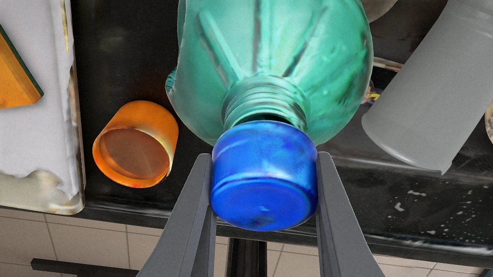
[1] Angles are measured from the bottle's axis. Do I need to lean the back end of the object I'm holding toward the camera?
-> Yes.
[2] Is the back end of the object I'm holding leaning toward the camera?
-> No.
